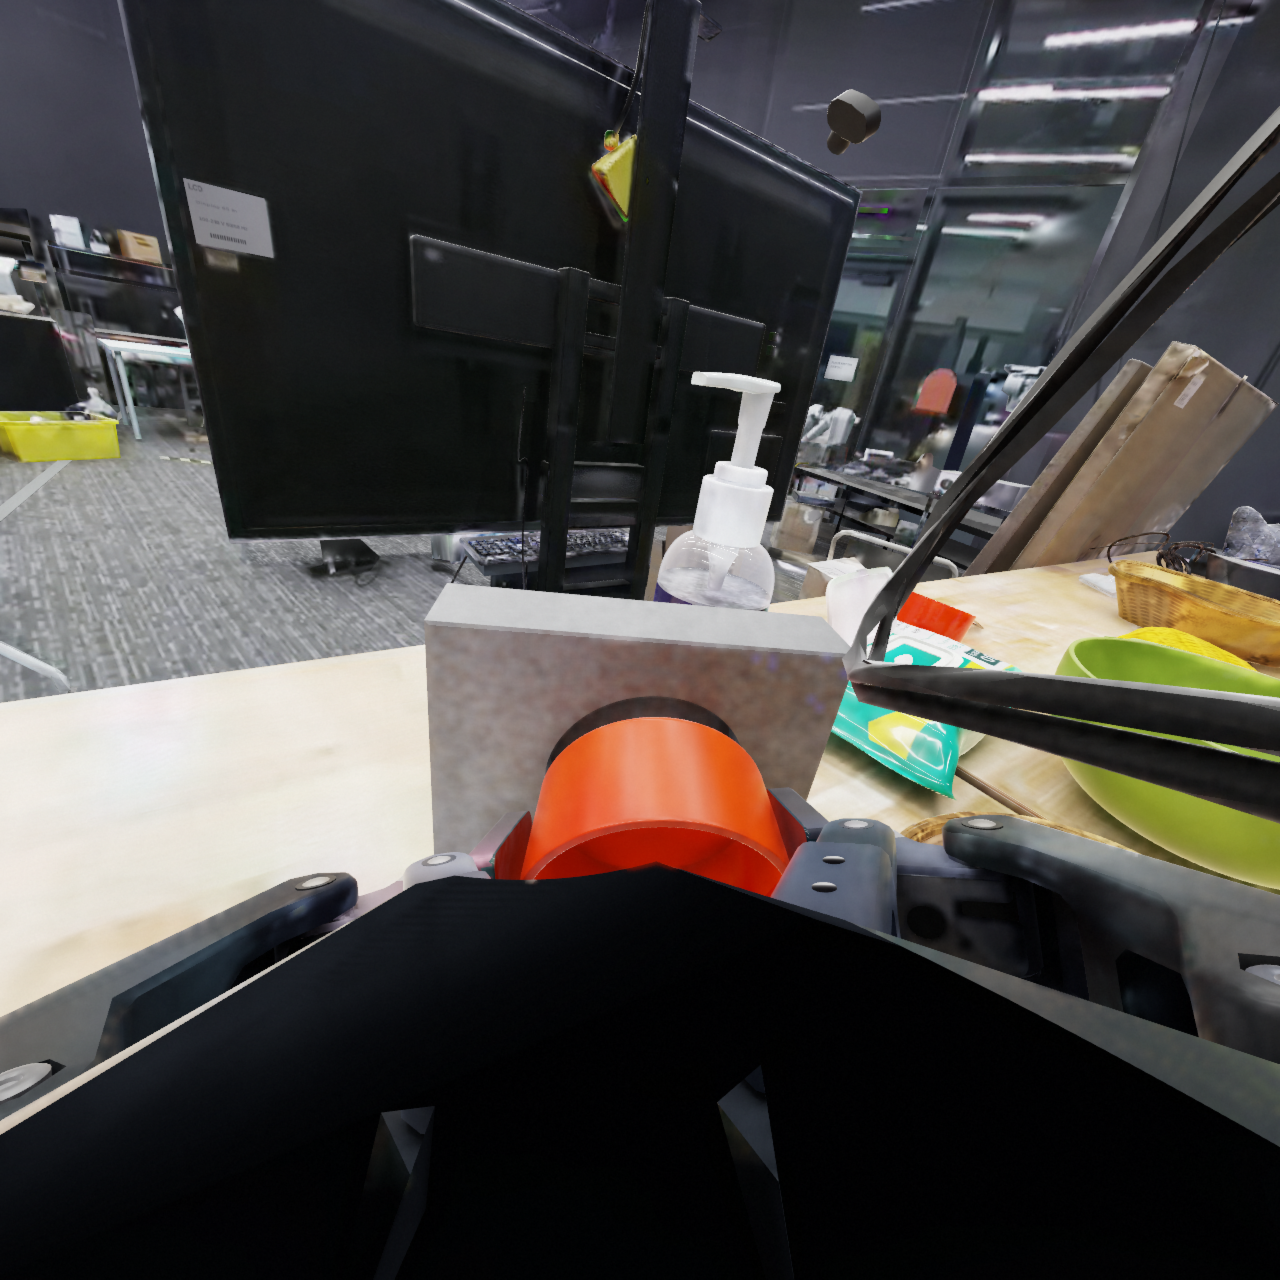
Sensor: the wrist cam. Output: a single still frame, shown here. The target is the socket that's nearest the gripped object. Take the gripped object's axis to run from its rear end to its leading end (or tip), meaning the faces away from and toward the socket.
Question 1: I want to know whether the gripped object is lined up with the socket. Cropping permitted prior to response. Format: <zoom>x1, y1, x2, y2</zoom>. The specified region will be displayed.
<zoom>440, 580, 830, 970</zoom>
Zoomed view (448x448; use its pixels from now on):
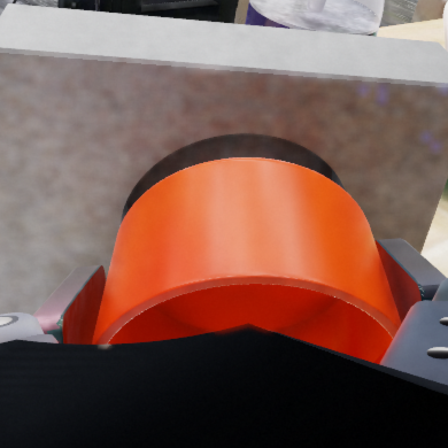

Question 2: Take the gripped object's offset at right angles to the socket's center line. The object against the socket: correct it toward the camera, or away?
away

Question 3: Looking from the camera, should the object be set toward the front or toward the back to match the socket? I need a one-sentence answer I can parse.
It should be set toward the back.

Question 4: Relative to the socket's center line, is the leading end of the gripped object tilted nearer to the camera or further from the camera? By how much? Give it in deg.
nearer, 4°

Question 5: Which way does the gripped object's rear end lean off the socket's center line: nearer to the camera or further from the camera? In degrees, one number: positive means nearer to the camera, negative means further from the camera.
-4

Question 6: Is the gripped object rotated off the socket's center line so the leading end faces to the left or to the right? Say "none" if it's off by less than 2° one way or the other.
right

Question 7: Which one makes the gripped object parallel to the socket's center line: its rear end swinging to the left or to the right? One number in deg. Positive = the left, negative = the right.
-5

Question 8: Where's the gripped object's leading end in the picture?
(243, 249)

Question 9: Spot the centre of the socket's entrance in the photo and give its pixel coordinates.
(236, 231)

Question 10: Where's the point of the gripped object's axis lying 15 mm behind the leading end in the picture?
(246, 303)

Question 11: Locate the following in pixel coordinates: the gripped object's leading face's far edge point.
(257, 327)

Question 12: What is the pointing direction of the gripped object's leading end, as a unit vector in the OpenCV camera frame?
[-0.01, -0.53, 0.85]

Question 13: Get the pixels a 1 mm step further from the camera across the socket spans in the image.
2.9

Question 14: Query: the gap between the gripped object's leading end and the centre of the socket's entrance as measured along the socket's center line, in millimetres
17 mm

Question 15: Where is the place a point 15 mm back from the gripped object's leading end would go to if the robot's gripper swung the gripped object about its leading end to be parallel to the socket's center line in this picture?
(252, 298)

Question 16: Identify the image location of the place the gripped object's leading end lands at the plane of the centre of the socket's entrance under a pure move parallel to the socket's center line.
(236, 203)

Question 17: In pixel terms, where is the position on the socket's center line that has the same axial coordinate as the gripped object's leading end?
(244, 279)
